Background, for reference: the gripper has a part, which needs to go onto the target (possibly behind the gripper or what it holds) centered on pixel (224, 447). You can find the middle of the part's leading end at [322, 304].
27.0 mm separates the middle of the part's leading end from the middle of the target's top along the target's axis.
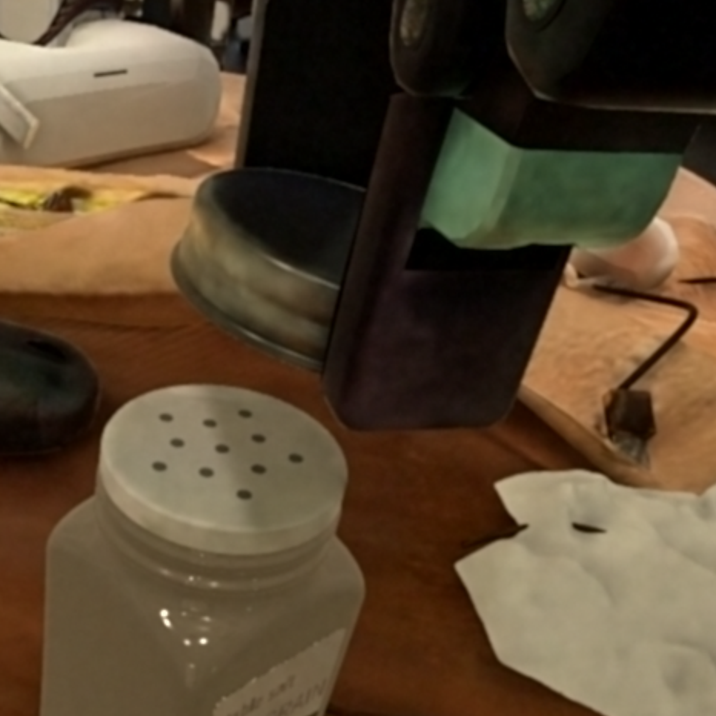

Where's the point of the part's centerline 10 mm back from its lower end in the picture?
[349, 238]
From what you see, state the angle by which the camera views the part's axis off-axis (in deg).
68°
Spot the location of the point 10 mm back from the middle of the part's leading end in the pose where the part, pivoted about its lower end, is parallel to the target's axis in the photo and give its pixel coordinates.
[337, 236]
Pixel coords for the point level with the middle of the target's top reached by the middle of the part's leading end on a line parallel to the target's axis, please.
[286, 459]
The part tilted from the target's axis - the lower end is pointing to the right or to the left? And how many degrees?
left, 9°
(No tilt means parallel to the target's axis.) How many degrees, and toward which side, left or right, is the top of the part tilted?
9 degrees, right
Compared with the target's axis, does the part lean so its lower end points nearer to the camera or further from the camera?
nearer
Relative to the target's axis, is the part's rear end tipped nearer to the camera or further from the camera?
further
